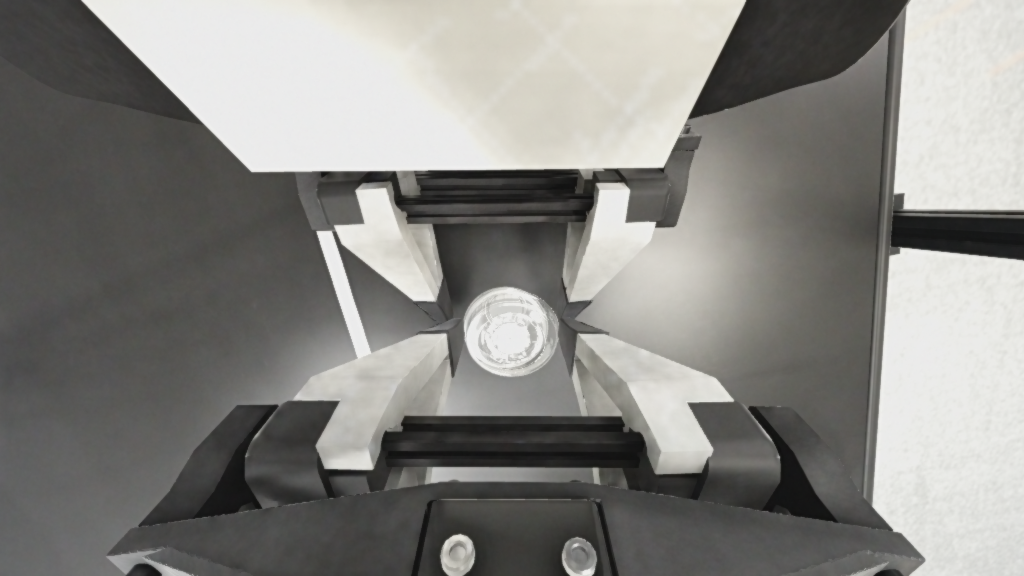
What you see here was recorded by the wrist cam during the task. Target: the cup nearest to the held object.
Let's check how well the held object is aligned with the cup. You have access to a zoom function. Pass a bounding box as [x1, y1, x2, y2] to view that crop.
[410, 250, 570, 410]
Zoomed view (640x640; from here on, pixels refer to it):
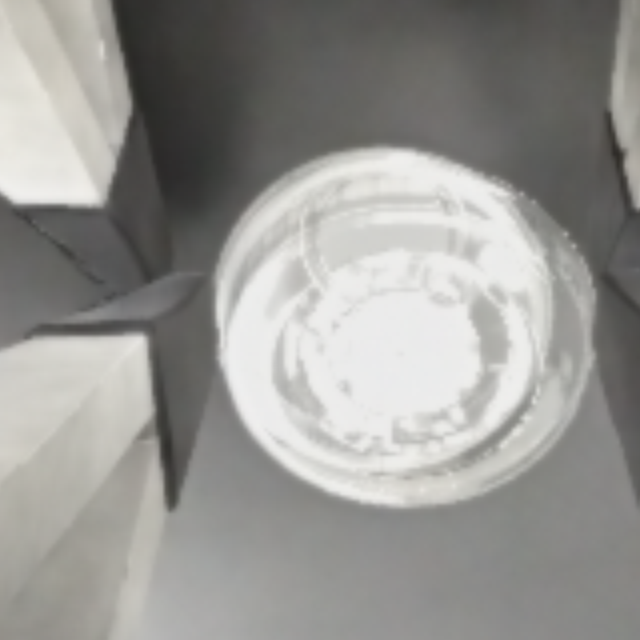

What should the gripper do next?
Swing the held object's back end 12° toward the camera, pivoting on its leading end. Move the held object 3 mm left. Then slide it straight on.

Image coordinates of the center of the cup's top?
[382, 317]

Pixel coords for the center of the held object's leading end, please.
[405, 332]

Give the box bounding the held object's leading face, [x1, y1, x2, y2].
[215, 159, 597, 486]

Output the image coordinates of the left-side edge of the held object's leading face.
[211, 333]

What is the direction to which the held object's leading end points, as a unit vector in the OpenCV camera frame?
[0.00, -0.44, 0.90]

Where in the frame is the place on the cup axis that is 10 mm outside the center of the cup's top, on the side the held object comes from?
[381, 346]

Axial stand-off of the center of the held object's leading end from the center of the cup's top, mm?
6 mm

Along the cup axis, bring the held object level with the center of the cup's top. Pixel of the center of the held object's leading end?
[405, 316]

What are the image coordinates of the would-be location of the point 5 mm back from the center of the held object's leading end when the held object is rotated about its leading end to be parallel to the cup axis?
[406, 348]

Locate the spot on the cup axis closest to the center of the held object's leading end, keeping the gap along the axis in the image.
[382, 333]

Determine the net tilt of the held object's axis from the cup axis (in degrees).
12°
